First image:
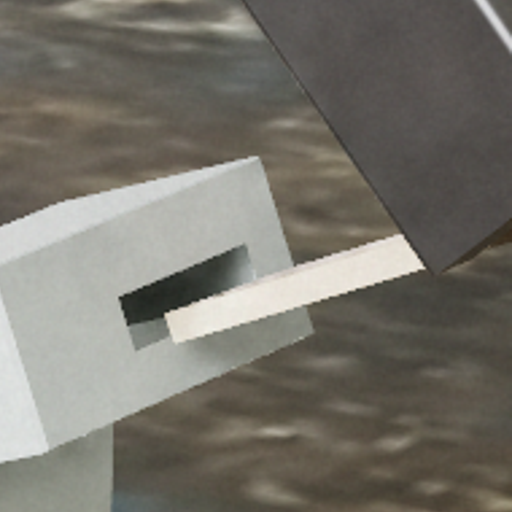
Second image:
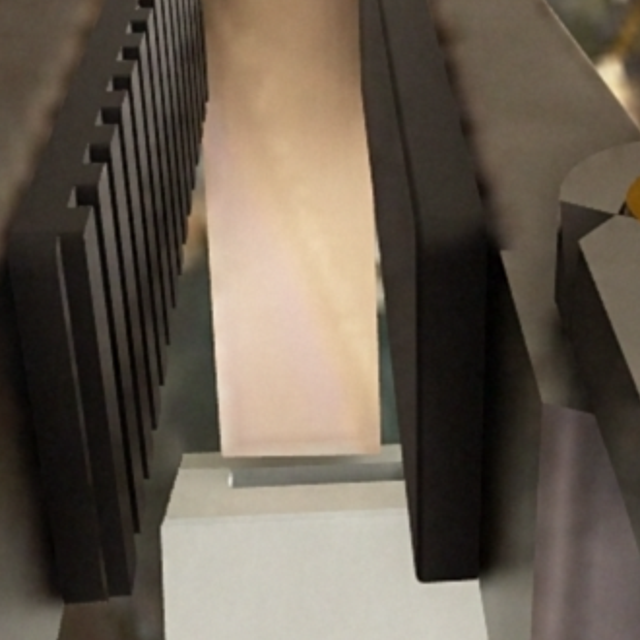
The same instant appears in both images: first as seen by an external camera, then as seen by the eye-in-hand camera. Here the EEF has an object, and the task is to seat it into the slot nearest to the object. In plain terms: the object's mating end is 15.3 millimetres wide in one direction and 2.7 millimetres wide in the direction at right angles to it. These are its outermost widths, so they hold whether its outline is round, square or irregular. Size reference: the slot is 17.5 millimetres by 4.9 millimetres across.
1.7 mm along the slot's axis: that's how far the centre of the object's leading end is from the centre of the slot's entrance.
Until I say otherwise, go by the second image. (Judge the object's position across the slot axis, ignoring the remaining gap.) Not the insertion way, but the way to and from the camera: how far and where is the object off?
2 mm too far from the camera

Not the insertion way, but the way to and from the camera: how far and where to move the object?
2 mm closer to the camera

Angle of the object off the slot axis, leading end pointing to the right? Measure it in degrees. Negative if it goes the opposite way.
1

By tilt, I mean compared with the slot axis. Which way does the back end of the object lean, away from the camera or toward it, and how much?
Toward the camera, 3 degrees.

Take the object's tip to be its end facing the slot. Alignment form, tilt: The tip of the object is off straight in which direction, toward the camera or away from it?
The tip is off straight by 3° away from the camera.

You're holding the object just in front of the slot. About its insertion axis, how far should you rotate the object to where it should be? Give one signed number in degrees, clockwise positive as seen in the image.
-2°

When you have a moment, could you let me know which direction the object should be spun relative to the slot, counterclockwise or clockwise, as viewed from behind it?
Counterclockwise
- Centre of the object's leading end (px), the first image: (224, 308)
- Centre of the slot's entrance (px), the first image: (190, 296)
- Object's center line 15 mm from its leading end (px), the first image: (349, 270)
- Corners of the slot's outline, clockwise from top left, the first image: (118, 297), (245, 243), (262, 296), (135, 351)
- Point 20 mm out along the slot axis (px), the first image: (360, 259)
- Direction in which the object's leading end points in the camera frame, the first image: [-0.64, 0.19, 0.74]
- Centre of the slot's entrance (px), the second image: (322, 474)
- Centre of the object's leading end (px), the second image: (302, 451)
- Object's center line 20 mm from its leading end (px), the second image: (294, 250)
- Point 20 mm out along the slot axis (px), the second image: (317, 268)
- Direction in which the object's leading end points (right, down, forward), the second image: [0.02, 0.98, 0.17]
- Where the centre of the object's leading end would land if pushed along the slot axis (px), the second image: (302, 468)
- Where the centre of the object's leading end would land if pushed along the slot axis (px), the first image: (210, 311)

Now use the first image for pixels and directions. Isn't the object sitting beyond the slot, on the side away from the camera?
Yes

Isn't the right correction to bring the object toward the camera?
Yes

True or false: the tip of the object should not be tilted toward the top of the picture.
False

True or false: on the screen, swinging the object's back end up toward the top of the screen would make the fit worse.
True

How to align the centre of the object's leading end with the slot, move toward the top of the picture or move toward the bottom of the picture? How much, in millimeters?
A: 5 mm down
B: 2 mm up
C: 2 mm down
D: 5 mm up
B
